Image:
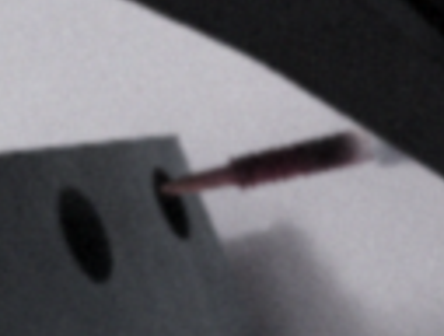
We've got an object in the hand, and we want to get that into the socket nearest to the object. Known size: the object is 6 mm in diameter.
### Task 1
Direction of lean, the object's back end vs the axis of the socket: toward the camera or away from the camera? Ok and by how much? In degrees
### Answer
away, 8°
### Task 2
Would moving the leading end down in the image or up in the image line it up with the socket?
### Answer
down
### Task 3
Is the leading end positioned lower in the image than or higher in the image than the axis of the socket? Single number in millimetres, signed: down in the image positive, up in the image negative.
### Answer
-1
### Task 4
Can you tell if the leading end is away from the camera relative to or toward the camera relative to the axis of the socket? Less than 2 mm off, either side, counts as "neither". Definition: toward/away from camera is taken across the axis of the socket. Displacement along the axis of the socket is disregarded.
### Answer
away
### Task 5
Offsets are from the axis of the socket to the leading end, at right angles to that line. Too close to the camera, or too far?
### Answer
Too far.
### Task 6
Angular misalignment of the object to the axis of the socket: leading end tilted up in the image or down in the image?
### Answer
up
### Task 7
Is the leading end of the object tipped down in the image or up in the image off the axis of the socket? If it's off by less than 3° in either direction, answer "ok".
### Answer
up
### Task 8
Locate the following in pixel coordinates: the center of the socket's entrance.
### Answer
[86, 234]
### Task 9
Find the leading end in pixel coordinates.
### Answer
[160, 190]
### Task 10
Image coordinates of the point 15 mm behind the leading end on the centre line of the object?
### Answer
[299, 159]
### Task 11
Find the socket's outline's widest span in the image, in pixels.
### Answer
105 px
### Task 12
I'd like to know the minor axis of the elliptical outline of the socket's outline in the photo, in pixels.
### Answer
40 px
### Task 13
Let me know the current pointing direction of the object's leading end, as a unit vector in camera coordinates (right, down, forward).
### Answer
[-0.97, 0.21, 0.09]
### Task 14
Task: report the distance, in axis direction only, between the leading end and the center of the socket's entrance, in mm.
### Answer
7 mm
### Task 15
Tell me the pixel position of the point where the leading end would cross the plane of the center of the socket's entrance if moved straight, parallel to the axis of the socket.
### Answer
[101, 214]
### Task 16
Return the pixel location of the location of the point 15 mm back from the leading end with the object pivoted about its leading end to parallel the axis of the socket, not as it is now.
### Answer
[290, 136]
